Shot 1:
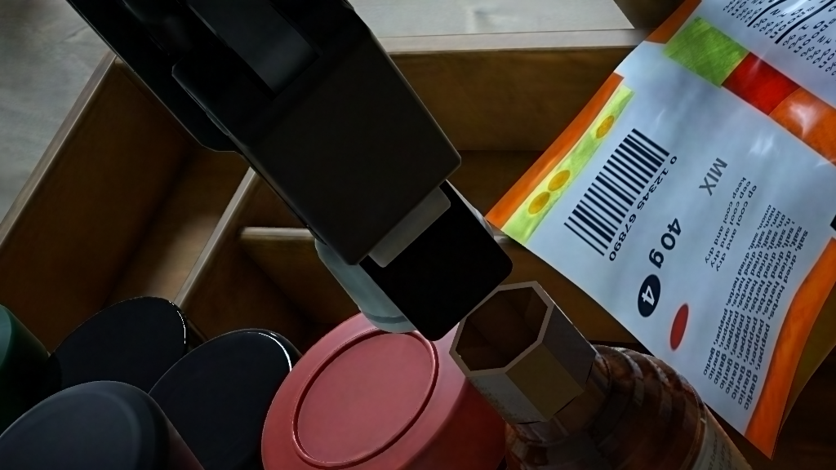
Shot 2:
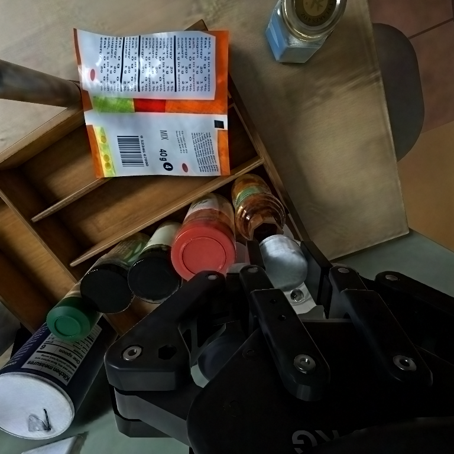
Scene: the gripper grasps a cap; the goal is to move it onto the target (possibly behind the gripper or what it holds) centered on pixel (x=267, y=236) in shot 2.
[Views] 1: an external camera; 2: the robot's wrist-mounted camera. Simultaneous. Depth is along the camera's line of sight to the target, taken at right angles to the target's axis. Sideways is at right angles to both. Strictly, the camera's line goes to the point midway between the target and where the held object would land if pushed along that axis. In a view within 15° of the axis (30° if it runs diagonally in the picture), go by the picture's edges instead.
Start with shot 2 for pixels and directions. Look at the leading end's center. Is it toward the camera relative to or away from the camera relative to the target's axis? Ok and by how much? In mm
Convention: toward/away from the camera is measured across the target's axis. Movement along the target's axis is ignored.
away, 5 mm
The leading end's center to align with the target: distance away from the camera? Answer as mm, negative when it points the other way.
-5
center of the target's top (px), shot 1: (501, 328)
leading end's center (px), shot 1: (428, 272)
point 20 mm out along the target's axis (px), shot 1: (448, 267)
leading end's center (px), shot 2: (277, 256)
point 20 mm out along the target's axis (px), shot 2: (271, 247)
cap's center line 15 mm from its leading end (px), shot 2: (282, 267)
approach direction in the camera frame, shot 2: [0.00, -0.34, 0.94]
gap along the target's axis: 25 mm
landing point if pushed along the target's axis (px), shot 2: (271, 240)
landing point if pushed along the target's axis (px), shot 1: (496, 348)
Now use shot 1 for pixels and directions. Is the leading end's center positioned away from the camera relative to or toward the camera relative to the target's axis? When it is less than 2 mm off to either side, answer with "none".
toward
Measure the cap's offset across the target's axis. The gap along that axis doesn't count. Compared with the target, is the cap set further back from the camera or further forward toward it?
Further forward
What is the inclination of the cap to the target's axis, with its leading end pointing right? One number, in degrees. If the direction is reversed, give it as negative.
-1
